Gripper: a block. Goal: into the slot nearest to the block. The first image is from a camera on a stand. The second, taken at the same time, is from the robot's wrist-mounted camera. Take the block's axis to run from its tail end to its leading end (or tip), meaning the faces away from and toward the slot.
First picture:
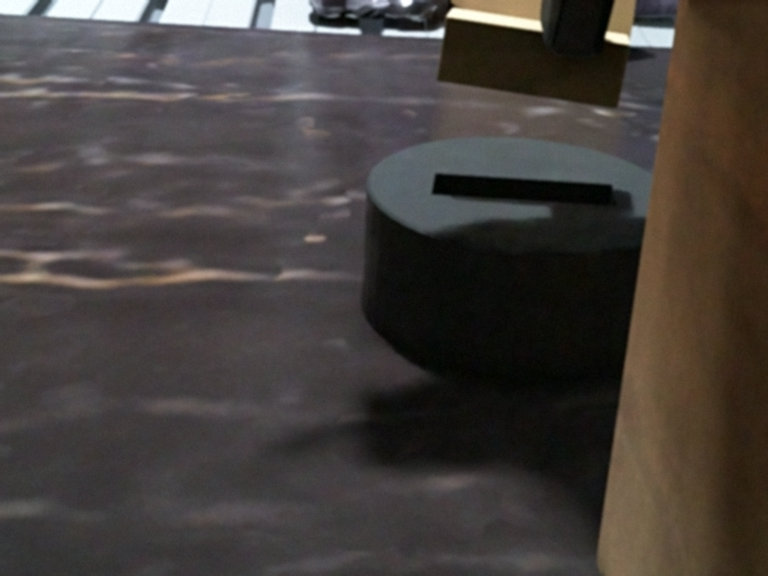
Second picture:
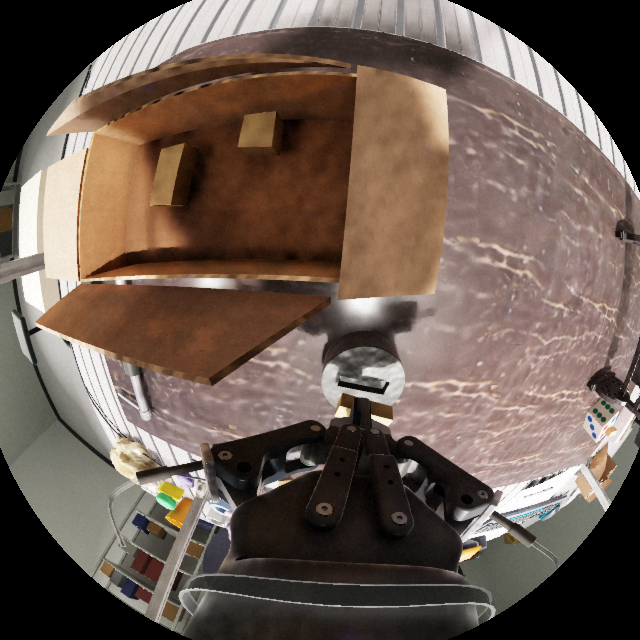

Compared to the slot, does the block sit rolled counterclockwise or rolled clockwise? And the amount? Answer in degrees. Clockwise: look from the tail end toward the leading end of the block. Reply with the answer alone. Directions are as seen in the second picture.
clockwise, 3°

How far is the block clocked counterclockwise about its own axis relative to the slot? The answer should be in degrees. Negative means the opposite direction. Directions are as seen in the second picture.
-3

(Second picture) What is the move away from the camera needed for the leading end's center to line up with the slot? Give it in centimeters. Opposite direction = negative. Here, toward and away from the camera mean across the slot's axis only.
-0.37

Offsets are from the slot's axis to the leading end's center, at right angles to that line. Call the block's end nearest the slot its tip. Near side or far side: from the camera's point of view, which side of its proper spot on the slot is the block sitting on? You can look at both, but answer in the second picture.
Far side

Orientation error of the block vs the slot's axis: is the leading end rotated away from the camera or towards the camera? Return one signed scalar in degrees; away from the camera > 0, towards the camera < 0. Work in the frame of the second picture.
-4

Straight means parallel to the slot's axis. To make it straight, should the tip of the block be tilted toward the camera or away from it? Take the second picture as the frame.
The tip should be tilted 4° away from the camera.

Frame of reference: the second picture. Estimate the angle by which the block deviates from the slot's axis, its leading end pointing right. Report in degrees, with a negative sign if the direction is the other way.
6

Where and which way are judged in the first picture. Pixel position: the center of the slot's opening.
(523, 189)

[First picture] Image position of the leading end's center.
(527, 89)

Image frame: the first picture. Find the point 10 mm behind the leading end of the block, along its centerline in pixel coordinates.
(535, 46)

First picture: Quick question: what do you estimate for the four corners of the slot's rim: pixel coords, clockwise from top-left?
(431, 172), (612, 184), (619, 206), (431, 194)

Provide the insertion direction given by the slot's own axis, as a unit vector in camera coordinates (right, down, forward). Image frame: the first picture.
[-0.06, 0.90, 0.43]

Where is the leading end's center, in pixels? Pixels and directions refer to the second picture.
(365, 405)

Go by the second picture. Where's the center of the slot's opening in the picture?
(363, 384)

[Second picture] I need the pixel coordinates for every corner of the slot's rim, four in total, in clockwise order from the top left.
(340, 372), (389, 382), (384, 395), (337, 385)

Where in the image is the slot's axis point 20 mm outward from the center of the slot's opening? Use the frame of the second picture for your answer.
(364, 398)

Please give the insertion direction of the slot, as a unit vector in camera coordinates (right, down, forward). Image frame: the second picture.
[0.11, -0.34, 0.93]

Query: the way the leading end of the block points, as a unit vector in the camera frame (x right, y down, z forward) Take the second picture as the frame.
[0.21, -0.41, 0.89]

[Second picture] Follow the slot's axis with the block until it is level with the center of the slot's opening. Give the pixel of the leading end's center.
(363, 387)

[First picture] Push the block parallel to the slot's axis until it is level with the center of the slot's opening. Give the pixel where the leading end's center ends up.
(517, 183)

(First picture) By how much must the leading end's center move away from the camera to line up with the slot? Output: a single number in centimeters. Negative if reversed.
-0.35

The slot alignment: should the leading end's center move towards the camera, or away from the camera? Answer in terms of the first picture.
towards
